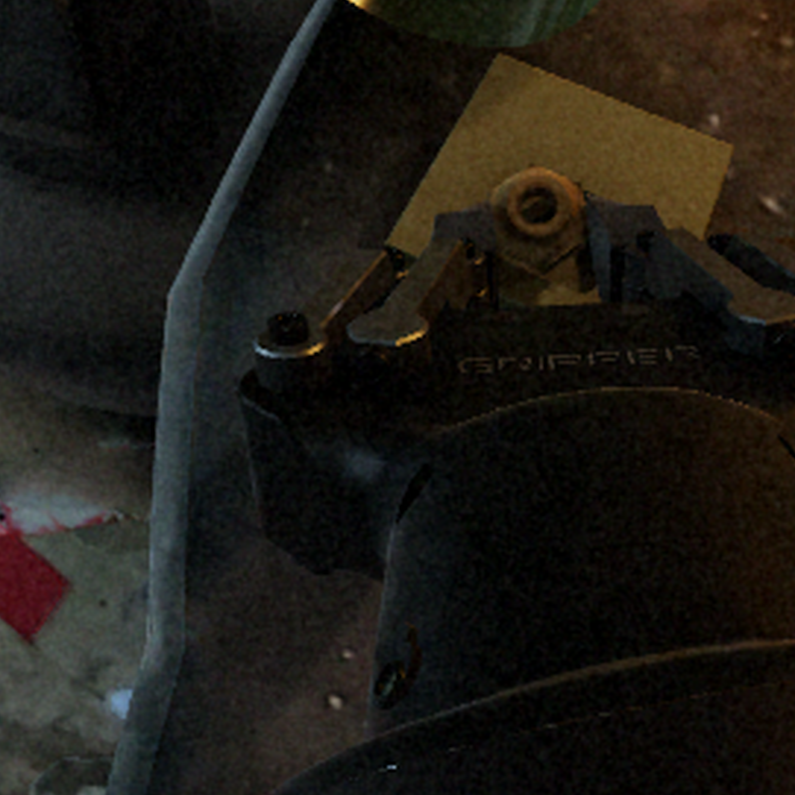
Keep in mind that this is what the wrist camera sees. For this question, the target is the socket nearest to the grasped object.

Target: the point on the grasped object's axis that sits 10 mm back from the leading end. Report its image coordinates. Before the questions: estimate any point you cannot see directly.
[537, 215]
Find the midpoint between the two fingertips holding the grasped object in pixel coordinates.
[536, 203]
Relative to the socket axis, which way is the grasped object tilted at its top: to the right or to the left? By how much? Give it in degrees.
2° left
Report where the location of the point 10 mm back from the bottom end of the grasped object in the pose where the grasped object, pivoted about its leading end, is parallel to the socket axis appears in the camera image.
[541, 207]
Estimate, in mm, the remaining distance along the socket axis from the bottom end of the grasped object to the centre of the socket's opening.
3 mm
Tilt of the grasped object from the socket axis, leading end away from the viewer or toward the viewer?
Away
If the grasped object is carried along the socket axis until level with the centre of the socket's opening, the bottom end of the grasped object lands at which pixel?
[535, 232]
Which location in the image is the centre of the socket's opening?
[574, 237]
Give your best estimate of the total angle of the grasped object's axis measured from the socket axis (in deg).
13
